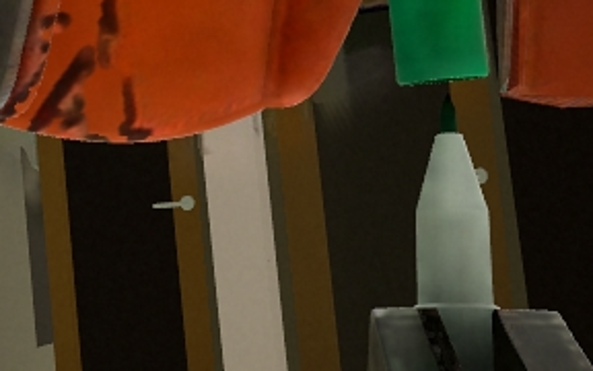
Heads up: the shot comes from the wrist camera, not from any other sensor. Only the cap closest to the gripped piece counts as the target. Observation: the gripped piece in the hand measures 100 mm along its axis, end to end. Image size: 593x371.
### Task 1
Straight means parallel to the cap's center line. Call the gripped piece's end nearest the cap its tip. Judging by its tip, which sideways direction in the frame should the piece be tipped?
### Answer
Left
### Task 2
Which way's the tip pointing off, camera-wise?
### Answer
Away from the camera.
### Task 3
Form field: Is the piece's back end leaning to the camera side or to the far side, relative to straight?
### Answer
The back end leans 8° to the camera side.
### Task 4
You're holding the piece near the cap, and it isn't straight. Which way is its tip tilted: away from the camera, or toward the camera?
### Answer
away
